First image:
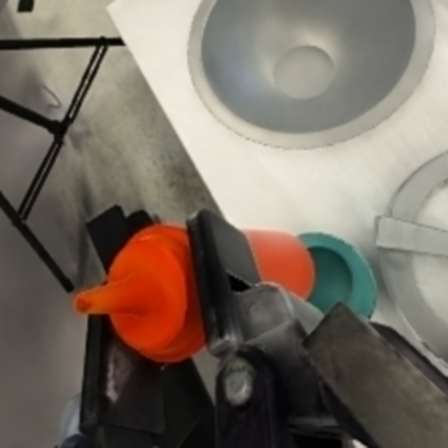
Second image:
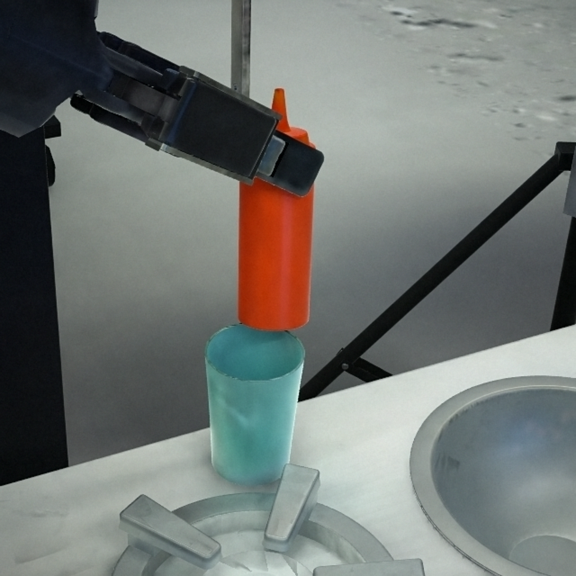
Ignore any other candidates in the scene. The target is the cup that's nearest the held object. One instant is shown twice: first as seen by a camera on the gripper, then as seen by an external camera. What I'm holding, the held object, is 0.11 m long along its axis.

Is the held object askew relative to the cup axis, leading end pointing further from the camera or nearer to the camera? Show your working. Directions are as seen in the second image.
If it were straight, the held object would be seen about 55° from end-on
It's seen about 71° from end-on
Its back end leans 71 - 55 = 16° further from the camera, so its leading end points nearer to the camera
So: nearer
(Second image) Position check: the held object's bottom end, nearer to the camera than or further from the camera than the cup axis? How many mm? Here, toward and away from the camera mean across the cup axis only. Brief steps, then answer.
Leading end at [273, 319], cup at [254, 351]
Gap along the axis ≈ 7.0 mm
Pushed straight in, it lands at [272, 331]
Its miss has a component of 20.6 px further from the camera
Scale that way ≈ 1.23 px/mm
Offset = 20.6 / 1.23 = 16.7 mm
So: 16.7 mm further
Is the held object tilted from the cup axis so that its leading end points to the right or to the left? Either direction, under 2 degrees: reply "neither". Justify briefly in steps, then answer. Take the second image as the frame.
Leading end at [273, 319]
50 mm back along its center line: [275, 218]
If it were straight, that would be at [277, 229]
The difference has a component of 2.0 px to the left
At about 2.17 px/mm, that's 2.0 / 2.17 = 0.9 mm
Its back end leans asin(0.9 / 50) = 1° that way, so its leading end points to the right
So: neither
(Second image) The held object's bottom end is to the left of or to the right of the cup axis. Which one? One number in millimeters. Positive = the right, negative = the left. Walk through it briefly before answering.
Leading end at [273, 319], cup at [254, 351]
Gap along the axis ≈ 7.0 mm
Pushed straight in, it lands at [272, 331]
Its miss has a component of 17.0 px to the right
Scale that way ≈ 2.1 px/mm
Offset = 17.0 / 2.1 = 8.1 mm
So: +8.1
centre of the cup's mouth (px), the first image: [318, 287]
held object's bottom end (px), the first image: [276, 269]
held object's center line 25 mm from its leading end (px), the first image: [252, 273]
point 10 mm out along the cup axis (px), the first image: [317, 289]
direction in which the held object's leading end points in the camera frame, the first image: [0.55, 0.18, 0.81]
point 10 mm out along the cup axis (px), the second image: [255, 333]
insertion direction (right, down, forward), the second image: [-0.04, 0.83, 0.55]
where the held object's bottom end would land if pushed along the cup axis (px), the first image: [278, 268]
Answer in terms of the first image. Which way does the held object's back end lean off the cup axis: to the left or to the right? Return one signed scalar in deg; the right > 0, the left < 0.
-15
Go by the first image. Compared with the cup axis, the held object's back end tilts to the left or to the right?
left
